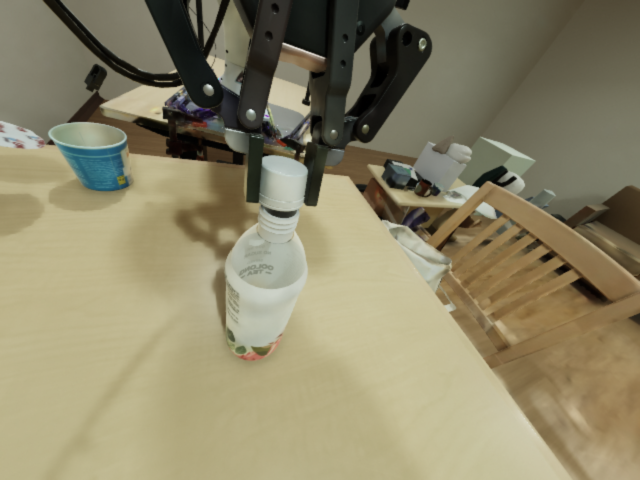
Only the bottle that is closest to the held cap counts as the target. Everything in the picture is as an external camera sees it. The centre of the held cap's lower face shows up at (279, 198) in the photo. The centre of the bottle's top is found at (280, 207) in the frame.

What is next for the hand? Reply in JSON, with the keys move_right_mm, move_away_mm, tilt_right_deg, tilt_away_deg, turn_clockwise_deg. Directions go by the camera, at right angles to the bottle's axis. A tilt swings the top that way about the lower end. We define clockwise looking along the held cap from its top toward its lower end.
{"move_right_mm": 2.1, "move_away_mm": -6.8, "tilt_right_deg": 1, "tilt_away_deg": -6, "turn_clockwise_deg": 0}
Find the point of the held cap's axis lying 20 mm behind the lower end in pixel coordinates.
(283, 169)
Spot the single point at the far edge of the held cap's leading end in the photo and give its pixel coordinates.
(281, 187)
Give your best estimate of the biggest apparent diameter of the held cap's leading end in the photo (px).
50 px
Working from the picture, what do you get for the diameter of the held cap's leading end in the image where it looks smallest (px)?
24 px
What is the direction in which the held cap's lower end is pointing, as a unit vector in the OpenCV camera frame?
[-0.26, 0.77, 0.59]
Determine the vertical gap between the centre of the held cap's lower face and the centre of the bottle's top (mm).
2.1 mm
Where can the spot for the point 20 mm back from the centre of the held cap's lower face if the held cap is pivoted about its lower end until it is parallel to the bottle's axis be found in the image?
(284, 171)
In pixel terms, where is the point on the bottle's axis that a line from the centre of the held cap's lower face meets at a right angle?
(281, 204)
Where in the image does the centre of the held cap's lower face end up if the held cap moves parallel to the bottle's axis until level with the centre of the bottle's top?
(278, 200)
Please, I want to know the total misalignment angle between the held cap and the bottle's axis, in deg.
6 degrees
